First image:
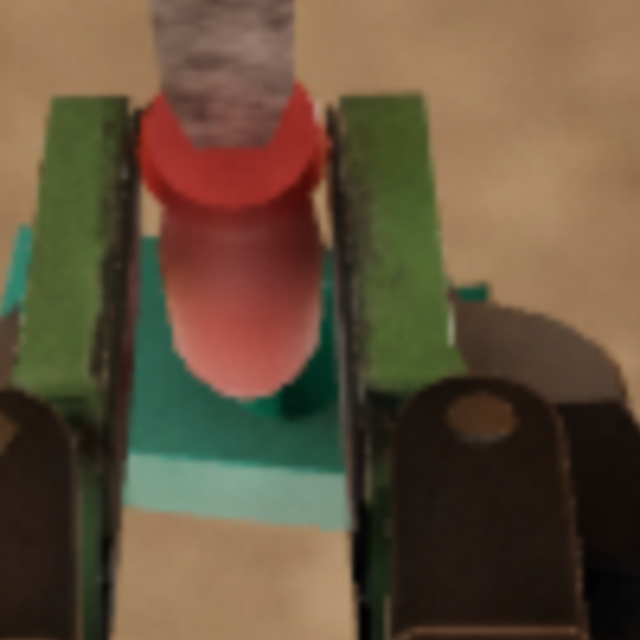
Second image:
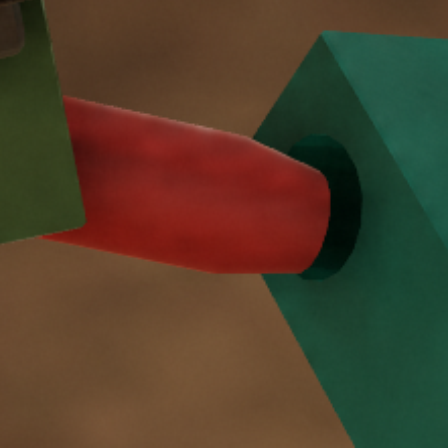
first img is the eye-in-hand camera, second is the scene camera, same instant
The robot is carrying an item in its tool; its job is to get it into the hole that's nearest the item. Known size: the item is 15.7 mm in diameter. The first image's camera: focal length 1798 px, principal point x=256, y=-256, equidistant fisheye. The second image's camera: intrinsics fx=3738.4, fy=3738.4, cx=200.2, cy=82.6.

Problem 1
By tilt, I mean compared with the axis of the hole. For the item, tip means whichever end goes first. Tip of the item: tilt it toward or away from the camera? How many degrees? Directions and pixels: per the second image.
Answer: Away, 12°
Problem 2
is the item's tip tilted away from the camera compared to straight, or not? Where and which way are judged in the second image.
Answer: no
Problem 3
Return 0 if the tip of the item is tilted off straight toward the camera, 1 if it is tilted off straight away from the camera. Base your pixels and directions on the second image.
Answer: 0
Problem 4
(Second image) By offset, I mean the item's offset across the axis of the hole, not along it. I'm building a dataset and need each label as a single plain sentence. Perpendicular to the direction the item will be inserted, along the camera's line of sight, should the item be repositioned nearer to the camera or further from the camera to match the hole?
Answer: It should be repositioned further from the camera.
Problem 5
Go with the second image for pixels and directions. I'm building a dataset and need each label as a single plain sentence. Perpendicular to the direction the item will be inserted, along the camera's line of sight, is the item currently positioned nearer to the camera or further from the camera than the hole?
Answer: It is positioned nearer to the camera.
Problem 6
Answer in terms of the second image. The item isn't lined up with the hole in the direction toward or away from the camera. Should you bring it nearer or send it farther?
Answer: Farther
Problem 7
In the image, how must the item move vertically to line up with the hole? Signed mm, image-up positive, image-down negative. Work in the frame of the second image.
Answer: +1.6 mm
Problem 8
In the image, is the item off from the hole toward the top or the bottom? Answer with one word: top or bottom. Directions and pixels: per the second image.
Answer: bottom
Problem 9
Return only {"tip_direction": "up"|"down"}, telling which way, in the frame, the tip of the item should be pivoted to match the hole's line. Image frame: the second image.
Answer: {"tip_direction": "up"}
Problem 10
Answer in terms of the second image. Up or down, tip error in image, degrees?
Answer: Down 9°
